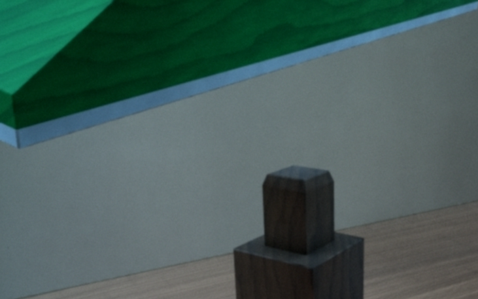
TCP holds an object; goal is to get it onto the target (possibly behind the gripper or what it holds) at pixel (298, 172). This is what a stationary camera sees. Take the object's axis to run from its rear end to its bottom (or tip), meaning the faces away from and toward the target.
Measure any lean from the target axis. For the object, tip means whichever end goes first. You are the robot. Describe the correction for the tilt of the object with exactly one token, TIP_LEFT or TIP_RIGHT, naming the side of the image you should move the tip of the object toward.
TIP_RIGHT
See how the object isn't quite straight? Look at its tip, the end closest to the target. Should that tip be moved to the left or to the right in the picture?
Right
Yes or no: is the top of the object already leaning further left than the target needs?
no
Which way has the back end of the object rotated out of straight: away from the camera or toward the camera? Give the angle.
Toward the camera, 11.6°
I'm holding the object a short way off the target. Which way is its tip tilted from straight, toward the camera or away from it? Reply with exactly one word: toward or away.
away
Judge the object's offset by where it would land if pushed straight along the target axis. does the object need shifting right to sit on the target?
no
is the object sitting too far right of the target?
yes
